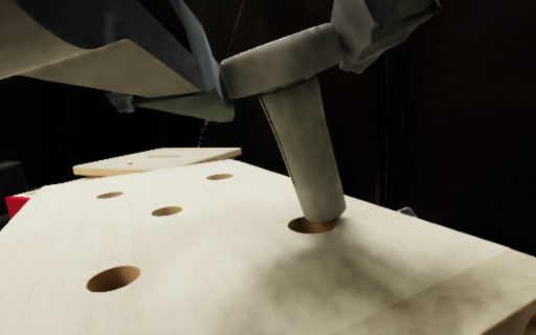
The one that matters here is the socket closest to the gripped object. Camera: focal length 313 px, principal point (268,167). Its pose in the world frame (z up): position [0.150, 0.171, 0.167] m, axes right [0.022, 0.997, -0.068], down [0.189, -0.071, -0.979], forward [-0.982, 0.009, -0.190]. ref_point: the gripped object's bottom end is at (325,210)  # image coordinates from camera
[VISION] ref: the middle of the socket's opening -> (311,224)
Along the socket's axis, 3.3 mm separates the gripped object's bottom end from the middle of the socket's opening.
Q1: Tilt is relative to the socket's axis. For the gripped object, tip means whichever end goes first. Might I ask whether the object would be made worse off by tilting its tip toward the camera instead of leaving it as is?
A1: No
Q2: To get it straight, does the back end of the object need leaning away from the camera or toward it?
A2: Away from the camera
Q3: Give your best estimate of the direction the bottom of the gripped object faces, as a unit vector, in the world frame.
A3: [-0.14, 0.25, -0.96]
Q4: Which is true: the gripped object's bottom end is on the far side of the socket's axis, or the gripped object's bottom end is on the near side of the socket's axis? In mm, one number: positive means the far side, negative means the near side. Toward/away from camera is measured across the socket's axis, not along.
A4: 3.9
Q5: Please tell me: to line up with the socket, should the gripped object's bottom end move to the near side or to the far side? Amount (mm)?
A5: 3.9 mm to the near side
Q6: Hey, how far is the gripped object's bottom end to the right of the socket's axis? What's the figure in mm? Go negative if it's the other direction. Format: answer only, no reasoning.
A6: 4.5
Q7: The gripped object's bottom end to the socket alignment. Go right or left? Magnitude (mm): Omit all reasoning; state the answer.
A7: 4.5 mm left
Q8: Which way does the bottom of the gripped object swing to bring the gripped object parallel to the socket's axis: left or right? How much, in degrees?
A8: 13° left
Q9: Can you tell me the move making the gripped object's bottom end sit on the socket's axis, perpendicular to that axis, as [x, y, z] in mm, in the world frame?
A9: [3.0, -5.1, 0.0]
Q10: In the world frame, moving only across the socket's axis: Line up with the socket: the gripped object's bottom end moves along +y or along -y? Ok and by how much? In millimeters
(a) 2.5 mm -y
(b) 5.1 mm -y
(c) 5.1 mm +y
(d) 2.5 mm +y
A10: b
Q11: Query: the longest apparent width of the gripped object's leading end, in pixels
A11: 43
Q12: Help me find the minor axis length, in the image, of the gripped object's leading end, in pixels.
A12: 21
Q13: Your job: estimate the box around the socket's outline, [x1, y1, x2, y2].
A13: [288, 216, 335, 233]
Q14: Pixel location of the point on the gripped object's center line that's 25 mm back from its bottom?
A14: (304,142)
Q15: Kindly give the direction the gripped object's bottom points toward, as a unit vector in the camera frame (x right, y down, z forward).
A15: [0.32, 0.89, 0.32]
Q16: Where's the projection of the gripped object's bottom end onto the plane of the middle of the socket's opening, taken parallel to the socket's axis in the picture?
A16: (325,219)
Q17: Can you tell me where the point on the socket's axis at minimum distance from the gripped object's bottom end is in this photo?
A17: (311,214)
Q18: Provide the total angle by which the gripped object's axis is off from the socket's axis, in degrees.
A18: 17
